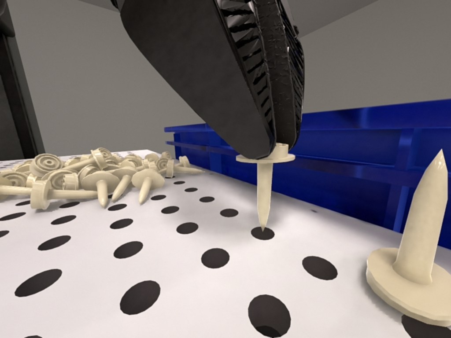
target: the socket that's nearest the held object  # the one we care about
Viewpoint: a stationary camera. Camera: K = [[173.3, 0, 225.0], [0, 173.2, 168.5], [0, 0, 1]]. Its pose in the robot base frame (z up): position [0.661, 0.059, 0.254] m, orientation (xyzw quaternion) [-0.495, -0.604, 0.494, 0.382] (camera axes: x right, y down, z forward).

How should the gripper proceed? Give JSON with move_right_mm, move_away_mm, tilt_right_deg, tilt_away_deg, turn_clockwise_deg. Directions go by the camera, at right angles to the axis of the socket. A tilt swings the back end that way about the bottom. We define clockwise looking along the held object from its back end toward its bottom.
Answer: {"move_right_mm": -0.1, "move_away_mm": -0.1, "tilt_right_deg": 0, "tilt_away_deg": 0, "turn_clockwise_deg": 0}

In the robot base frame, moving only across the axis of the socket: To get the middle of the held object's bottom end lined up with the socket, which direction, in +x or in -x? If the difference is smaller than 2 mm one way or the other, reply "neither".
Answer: neither

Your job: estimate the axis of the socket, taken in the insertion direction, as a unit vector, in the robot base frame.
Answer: [0.00, 0.00, -1.00]

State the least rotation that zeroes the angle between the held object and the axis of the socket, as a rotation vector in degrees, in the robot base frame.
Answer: [0, 0, 0]

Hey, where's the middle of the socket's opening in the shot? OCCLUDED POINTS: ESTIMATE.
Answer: [262, 232]

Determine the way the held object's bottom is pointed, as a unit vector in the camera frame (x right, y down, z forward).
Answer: [0.02, 0.97, 0.22]

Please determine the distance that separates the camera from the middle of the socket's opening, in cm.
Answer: 8.3 cm

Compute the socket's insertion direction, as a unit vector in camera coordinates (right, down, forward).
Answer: [0.03, 0.98, 0.22]

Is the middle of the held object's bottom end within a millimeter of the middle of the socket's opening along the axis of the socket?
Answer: Yes

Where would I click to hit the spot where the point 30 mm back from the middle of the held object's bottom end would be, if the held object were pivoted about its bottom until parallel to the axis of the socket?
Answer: [264, 164]

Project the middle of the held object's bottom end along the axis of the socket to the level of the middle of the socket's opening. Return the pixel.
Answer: [262, 232]
